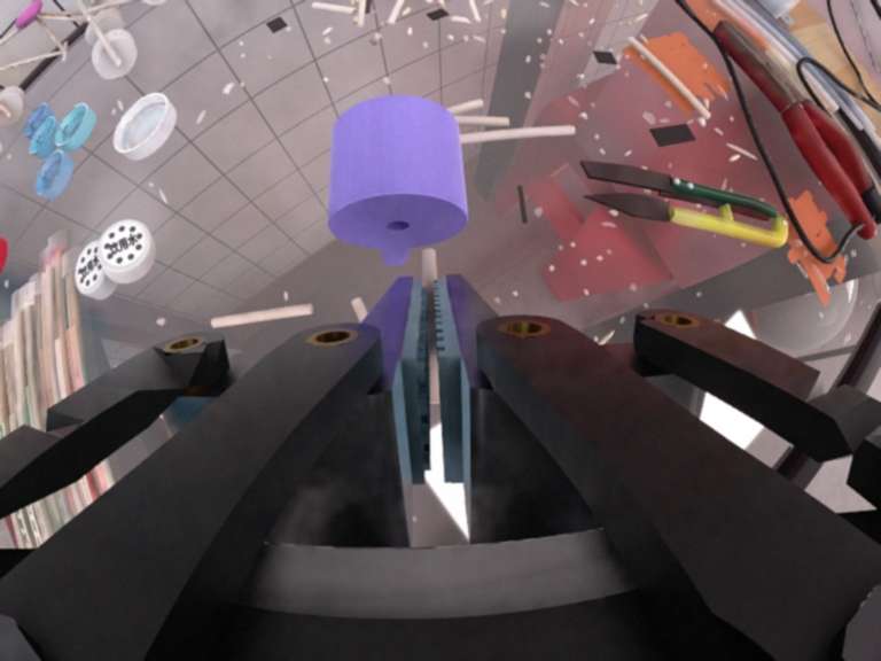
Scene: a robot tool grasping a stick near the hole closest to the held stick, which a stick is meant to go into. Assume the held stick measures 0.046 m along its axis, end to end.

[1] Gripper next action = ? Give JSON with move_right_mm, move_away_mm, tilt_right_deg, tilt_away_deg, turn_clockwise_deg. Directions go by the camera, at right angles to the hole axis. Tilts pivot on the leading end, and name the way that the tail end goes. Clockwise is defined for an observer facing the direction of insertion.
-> {"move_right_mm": -8.9, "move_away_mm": -2.8, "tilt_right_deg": 1, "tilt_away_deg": 1, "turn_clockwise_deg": 0}
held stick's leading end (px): (428, 249)
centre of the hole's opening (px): (398, 225)
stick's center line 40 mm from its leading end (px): (434, 382)
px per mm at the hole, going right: 3.3
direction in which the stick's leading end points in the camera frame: [-0.05, -0.99, 0.16]
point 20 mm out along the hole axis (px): (400, 289)
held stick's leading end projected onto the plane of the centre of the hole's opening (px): (427, 227)
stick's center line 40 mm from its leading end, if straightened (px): (437, 382)
